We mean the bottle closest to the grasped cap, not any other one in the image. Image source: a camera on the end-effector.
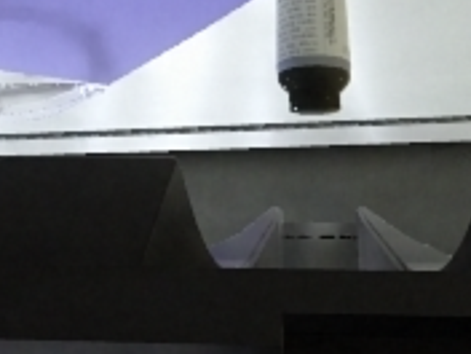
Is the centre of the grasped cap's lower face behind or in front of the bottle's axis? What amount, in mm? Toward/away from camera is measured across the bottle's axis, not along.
Can't tell exactly from this view: probably between 6.0 mm in front and 12.0 mm behind. I'd look again from closer, or from another side.
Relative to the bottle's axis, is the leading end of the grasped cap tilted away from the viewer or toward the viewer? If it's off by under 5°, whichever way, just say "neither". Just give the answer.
neither
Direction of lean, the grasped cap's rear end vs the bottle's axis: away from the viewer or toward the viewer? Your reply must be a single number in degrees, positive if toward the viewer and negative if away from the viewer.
0.6
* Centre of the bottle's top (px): (315, 110)
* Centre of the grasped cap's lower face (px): (319, 223)
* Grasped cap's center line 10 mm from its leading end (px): (320, 265)
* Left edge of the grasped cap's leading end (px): (281, 222)
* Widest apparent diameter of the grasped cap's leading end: 76 px
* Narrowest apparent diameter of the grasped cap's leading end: 2 px
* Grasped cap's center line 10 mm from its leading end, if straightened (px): (320, 265)
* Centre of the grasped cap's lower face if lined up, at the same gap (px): (319, 223)
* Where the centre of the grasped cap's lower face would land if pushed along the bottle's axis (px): (315, 109)
